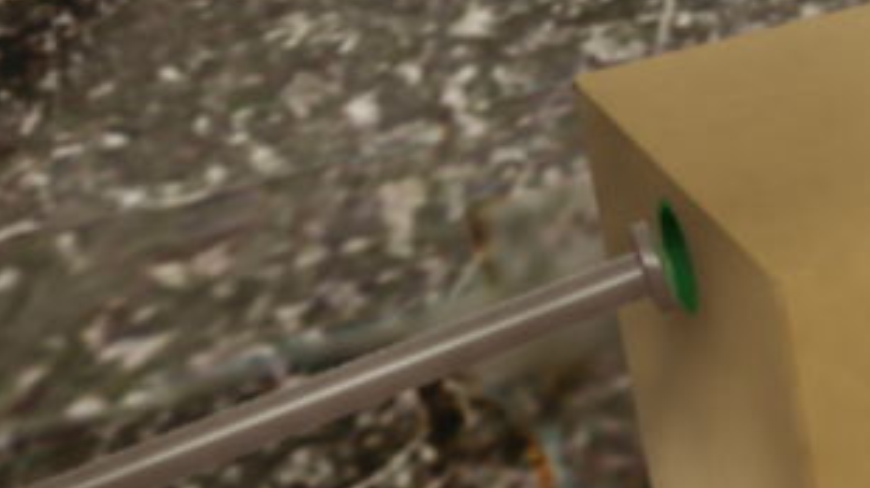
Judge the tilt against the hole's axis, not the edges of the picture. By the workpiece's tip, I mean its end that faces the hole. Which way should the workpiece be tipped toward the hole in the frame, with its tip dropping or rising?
dropping
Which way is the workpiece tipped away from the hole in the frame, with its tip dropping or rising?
rising
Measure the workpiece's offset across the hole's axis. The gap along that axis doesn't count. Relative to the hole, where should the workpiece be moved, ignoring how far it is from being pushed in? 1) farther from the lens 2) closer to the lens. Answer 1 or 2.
1
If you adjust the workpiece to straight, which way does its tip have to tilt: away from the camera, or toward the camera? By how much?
Away from the camera, 12 degrees
